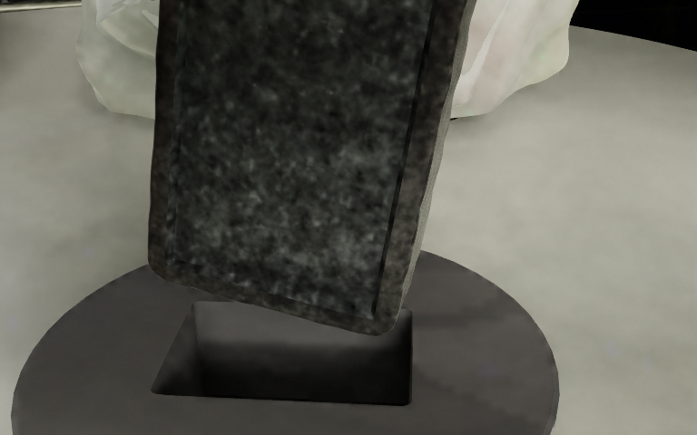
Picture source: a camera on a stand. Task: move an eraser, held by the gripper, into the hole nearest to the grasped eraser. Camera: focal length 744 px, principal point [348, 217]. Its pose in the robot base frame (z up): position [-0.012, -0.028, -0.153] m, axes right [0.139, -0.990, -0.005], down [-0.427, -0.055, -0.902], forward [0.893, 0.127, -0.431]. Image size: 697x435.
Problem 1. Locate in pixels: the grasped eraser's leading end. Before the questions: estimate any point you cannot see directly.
[289, 273]

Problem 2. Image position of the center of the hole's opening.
[291, 348]

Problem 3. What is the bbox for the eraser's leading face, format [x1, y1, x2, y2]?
[151, 217, 410, 344]

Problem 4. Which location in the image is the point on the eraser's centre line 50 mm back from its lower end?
[323, 29]

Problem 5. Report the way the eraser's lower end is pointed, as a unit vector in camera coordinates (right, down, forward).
[-0.15, 0.89, 0.43]

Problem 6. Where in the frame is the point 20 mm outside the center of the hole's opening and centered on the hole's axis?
[287, 266]

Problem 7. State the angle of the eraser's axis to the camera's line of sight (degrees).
60°

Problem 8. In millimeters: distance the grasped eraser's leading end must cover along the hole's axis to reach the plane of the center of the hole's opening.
18 mm

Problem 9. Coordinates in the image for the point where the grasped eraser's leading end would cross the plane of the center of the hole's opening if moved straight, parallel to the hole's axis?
[293, 348]

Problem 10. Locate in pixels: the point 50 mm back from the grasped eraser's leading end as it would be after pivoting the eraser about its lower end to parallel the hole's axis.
[278, 26]

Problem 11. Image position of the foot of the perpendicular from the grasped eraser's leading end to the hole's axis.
[287, 273]

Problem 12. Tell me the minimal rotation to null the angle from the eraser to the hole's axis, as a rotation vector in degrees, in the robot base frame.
[-9, -1, 0]

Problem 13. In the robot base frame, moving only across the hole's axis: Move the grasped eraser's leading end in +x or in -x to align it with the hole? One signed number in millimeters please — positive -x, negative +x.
0

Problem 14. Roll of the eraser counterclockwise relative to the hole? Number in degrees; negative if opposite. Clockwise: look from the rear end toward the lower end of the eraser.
-9

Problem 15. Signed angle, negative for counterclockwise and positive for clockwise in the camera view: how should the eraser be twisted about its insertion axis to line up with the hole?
-9°

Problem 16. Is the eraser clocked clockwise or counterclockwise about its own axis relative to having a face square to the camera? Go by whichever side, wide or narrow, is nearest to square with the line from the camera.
clockwise

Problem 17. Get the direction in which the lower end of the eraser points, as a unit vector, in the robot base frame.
[-0.02, 0.16, -0.99]

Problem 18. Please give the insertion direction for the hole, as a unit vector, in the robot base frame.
[0.00, 0.00, -1.00]

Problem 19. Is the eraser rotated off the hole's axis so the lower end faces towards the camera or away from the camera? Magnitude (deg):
away, 1°

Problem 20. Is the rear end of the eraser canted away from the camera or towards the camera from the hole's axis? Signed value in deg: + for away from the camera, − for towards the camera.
-1

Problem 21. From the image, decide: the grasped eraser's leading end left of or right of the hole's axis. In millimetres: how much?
0 mm

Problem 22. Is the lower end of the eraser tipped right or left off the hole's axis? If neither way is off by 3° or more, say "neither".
left

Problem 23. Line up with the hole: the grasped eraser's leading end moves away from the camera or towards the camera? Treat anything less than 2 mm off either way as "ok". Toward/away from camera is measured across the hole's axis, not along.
ok
